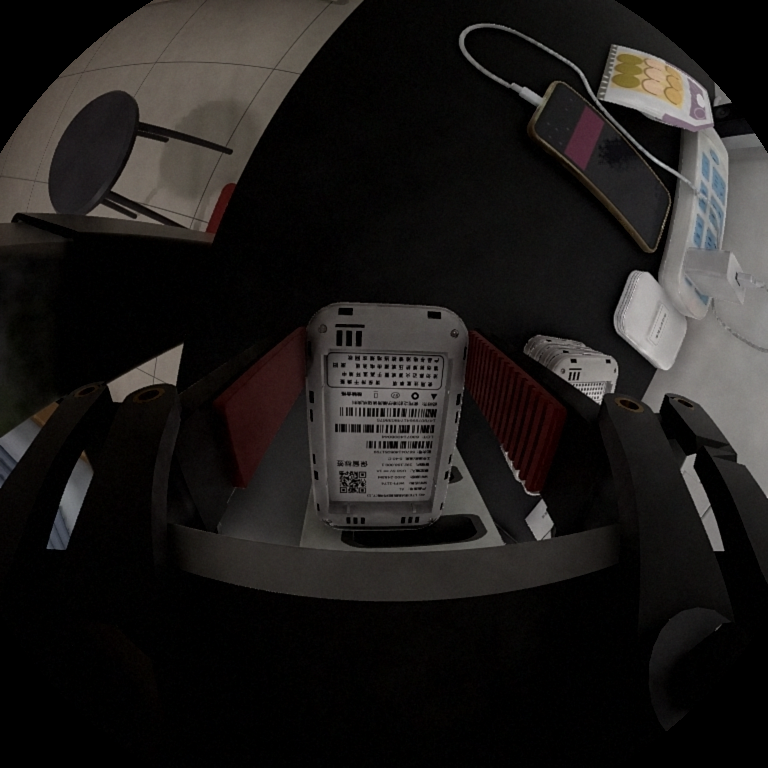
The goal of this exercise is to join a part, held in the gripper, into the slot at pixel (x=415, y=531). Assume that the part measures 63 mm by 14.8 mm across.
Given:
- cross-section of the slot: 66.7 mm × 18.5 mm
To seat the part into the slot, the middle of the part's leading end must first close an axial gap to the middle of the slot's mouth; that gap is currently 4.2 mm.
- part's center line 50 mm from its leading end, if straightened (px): [381, 445]

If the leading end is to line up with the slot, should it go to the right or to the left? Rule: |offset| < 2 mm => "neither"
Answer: right

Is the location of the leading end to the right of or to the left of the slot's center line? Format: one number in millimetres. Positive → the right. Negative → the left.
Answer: -19.7

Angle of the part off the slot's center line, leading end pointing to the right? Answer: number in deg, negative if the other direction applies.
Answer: 0
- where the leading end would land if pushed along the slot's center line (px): [378, 530]
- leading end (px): [378, 525]

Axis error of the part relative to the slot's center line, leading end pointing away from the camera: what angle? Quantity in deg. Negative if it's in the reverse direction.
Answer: -2

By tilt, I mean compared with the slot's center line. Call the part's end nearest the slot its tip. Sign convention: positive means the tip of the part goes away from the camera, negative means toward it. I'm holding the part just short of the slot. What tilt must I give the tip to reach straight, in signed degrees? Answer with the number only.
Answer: 2
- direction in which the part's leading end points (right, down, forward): [-0.04, 0.95, 0.32]
